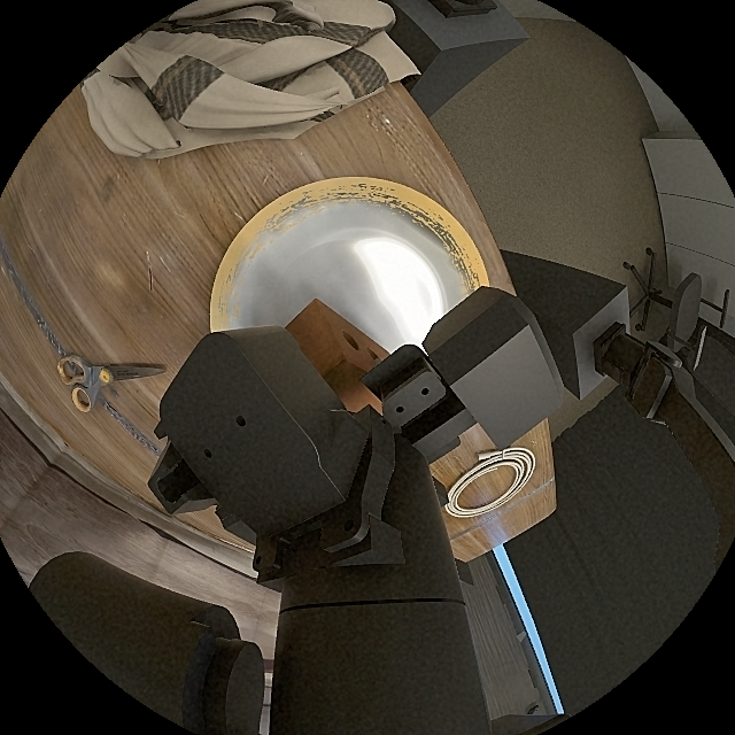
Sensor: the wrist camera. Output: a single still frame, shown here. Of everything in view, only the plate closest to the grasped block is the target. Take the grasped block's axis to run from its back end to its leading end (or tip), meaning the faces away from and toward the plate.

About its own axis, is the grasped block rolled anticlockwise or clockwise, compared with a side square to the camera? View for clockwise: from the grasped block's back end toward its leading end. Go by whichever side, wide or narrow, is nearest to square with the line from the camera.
Anticlockwise
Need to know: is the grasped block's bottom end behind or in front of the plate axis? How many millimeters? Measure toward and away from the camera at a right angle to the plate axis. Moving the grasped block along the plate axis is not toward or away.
4.8 mm in front
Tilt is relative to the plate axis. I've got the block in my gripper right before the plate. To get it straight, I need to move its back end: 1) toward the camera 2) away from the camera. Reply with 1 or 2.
1
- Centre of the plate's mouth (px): (356, 332)
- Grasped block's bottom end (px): (342, 342)
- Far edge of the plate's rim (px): (379, 439)
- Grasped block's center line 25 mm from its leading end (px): (354, 367)
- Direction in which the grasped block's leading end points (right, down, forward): [-0.40, -0.74, 0.54]
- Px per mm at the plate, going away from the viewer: 1.1
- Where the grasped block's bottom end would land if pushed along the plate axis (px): (340, 331)
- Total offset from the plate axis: 14.2 mm
